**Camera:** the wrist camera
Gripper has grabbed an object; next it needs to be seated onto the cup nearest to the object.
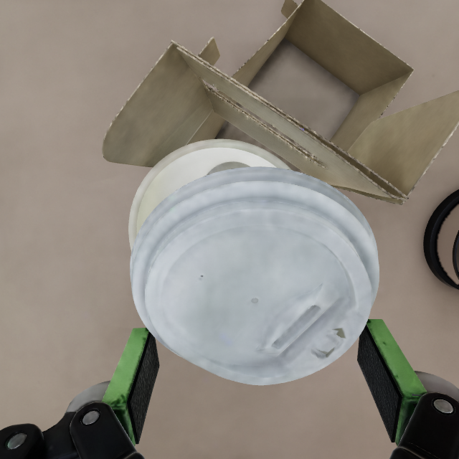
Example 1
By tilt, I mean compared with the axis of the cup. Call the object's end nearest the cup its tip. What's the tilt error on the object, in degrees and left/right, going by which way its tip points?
3° left
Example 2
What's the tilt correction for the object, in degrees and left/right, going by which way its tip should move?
3° right
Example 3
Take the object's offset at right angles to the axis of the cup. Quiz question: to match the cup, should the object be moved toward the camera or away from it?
Toward it
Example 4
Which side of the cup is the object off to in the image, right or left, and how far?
Right, 14.0 mm
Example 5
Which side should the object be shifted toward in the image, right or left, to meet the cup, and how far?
Left, 14.0 mm
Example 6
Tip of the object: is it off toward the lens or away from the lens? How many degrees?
Toward the lens, 19°
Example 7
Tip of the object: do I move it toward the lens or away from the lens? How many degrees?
Away from the lens, 19°
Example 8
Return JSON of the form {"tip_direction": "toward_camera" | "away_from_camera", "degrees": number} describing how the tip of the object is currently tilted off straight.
{"tip_direction": "toward_camera", "degrees": 19}
